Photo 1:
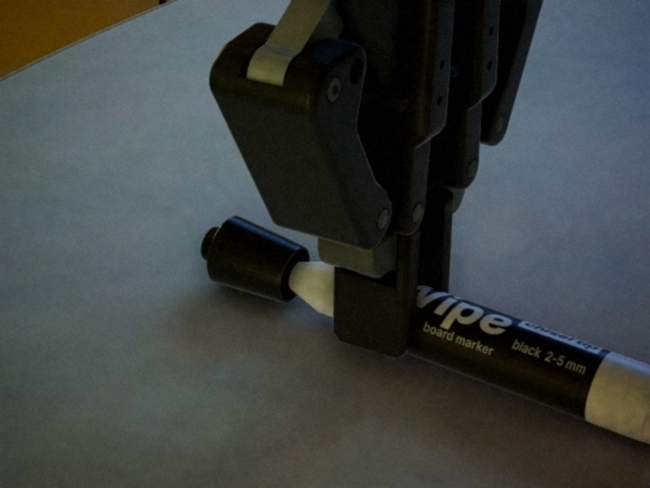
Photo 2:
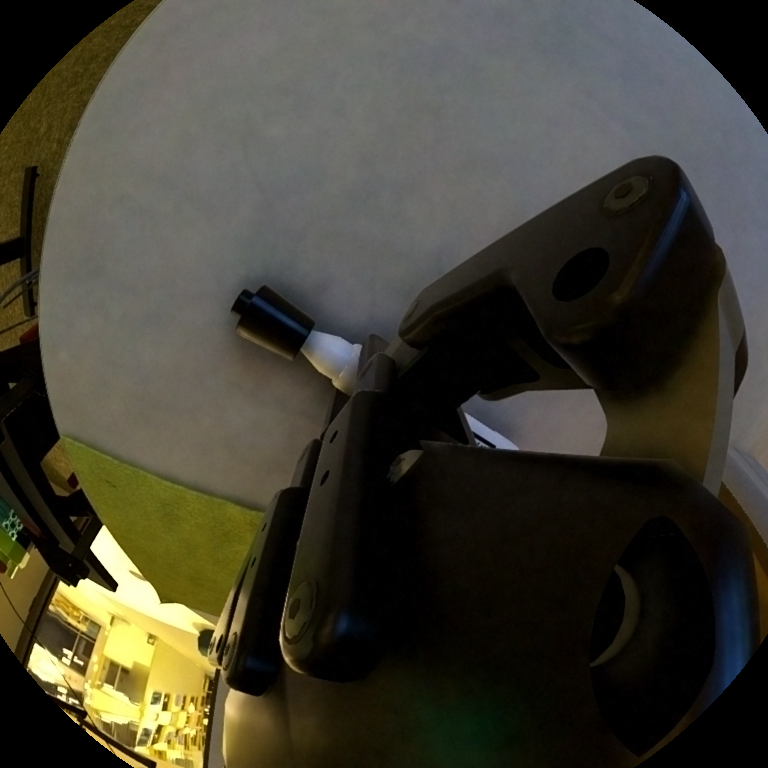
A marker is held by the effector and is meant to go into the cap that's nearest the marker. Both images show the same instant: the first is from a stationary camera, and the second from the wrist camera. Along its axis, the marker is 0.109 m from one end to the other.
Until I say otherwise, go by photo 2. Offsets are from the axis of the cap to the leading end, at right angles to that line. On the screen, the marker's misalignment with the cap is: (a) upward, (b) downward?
(a) upward
